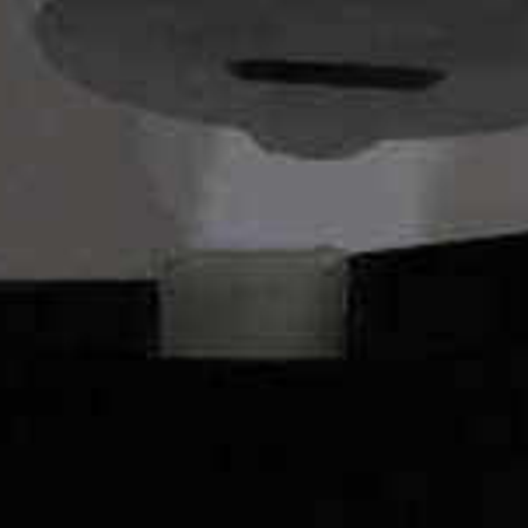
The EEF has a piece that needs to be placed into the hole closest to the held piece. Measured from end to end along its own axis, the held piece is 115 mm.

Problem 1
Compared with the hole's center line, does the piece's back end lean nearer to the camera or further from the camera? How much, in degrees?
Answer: Further, 11°
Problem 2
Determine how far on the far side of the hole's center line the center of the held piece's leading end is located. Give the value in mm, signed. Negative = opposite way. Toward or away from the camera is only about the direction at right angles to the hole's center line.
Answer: -0.1
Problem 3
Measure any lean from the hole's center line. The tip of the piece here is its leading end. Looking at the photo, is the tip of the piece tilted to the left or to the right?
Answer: To the left.
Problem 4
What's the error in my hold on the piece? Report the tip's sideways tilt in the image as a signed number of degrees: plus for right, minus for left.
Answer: -3°
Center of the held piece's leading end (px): (249, 245)
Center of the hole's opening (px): (334, 74)
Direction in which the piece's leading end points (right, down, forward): [0.00, -1.00, 0.05]
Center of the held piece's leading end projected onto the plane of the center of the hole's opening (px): (261, 70)
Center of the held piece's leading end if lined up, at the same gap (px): (326, 249)
